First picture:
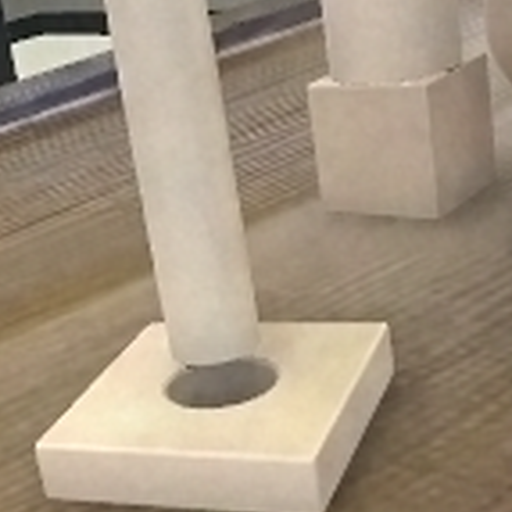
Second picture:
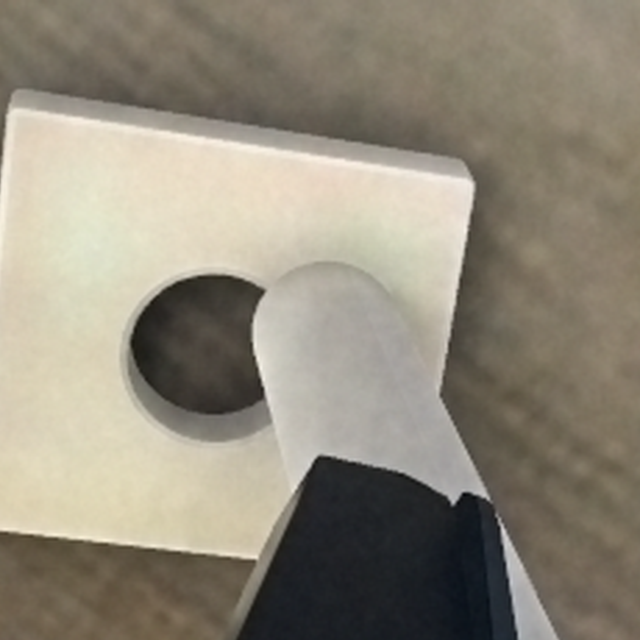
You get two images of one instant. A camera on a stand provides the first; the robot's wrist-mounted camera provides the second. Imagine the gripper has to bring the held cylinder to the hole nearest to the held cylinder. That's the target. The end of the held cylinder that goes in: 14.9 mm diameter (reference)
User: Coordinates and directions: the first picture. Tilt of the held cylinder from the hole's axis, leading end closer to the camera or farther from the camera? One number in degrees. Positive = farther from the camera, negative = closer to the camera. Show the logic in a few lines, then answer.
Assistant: If it were straight, the held cylinder would be seen about 67° from end-on
It's seen about 68° from end-on
Its rear end leans 68 - 67 = 1° farther from the camera, so its leading end points closer to the camera
Answer: -1

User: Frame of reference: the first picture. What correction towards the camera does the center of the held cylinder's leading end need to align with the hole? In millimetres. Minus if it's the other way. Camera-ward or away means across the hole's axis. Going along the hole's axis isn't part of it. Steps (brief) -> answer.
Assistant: The first picture: leading end at (215, 346), hole at (221, 381)
The second picture: leading end at (326, 333), hole at (215, 359)
Let g be the gap along the axis, d the offset away from the first picture's camera, and s the offset to the right in the first picture
s ≈ 0.0 mm
In the first picture it looks 5.6 mm out along the axis: 0.91 g + 0.42 d = 5.6
In the second picture it looks 11.2 mm across the axis (right is positive): 0.98 d + 0.19 s = 11.2
Solving: g = 0.9 mm, d = 11.4 mm
Answer: 11.4
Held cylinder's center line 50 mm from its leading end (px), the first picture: (161, 41)
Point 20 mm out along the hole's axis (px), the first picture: (201, 260)
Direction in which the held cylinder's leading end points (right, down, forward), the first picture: [0.20, 0.92, 0.34]
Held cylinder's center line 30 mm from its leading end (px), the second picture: (354, 423)
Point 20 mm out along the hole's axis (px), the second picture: (221, 422)
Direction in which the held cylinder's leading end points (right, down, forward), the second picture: [-0.18, -0.39, 0.90]
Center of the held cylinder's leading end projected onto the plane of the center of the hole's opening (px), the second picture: (326, 330)
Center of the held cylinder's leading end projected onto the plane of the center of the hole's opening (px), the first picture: (216, 352)

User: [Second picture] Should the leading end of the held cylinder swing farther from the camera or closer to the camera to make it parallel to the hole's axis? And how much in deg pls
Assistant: Closer, 1 degree
